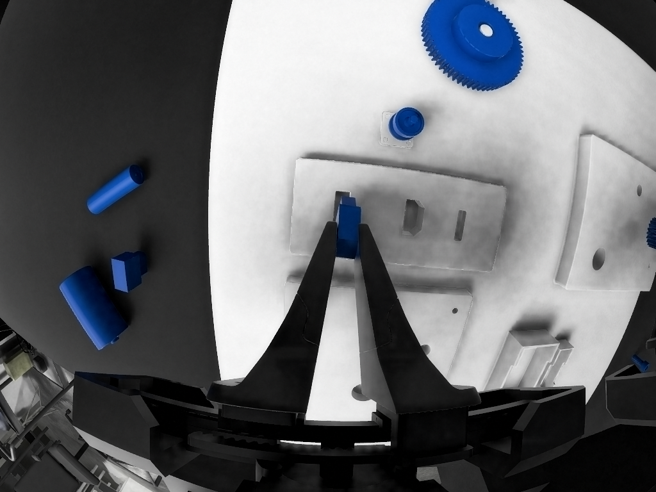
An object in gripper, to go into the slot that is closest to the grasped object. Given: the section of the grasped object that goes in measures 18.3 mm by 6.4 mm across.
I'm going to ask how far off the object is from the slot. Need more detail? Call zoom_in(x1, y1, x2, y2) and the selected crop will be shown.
zoom_in(290, 150, 390, 250)
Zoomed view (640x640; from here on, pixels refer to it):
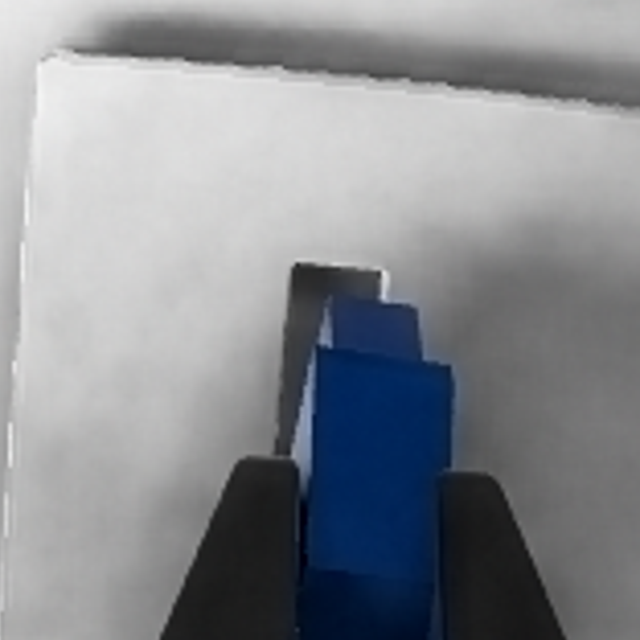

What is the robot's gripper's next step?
Swing the object's back end 25° up in the image, pivoting on its leading end. Twist it 4° counterclockwise, as seen from its back end. Shift the object 2 mm left. Then guide it straight in.

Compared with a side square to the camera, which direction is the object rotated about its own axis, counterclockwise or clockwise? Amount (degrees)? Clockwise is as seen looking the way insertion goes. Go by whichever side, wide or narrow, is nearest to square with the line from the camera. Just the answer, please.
13° clockwise

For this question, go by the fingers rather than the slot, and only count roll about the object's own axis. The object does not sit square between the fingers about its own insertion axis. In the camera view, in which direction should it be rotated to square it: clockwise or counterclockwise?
Counterclockwise
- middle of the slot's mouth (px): [328, 390]
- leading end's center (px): [349, 405]
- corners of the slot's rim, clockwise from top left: [291, 261], [389, 271], [363, 516], [268, 506]
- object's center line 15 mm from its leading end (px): [356, 527]
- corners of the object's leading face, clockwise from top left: [329, 293], [417, 306], [368, 508], [286, 497]

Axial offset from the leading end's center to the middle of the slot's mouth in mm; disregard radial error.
Unclear from nearly end-on: about 0 to 15 mm. A look from the side would help.
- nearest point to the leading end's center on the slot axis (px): [329, 404]
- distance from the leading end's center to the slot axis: 2 mm
